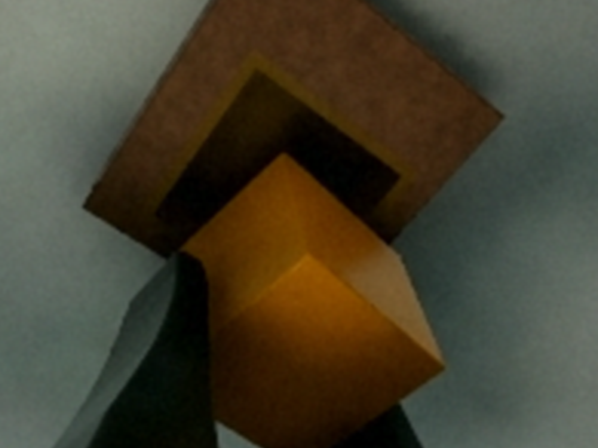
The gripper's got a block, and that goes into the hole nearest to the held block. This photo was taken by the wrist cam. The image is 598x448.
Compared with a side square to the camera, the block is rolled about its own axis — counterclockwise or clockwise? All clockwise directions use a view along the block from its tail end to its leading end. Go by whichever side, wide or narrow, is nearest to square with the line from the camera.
counterclockwise

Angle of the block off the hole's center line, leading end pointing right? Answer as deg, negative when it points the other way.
-3

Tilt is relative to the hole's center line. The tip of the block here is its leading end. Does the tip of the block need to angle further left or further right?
Further right

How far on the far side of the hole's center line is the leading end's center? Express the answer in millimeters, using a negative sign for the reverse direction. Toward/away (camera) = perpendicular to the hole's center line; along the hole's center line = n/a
14.6

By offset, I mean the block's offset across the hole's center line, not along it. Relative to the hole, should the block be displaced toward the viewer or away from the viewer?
Toward the viewer

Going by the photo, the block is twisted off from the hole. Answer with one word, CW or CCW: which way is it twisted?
CW

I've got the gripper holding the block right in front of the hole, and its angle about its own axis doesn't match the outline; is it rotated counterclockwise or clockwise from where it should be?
It's rotated 9° clockwise from where it should be.

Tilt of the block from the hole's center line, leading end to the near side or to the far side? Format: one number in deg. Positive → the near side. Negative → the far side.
8

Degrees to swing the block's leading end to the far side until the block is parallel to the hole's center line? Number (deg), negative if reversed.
8

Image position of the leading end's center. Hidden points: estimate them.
[280, 260]

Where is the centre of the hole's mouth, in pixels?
[275, 195]

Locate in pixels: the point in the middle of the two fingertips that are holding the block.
[263, 320]

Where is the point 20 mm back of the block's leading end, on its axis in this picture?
[290, 313]

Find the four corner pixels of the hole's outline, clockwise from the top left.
[256, 66], [402, 176], [291, 304], [152, 215]

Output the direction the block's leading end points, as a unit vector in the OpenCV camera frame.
[-0.06, -0.62, 0.78]

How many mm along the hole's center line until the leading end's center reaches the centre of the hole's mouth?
4.2 mm

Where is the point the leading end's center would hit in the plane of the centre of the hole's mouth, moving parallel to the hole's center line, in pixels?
[280, 253]

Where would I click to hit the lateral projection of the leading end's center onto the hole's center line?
[276, 202]
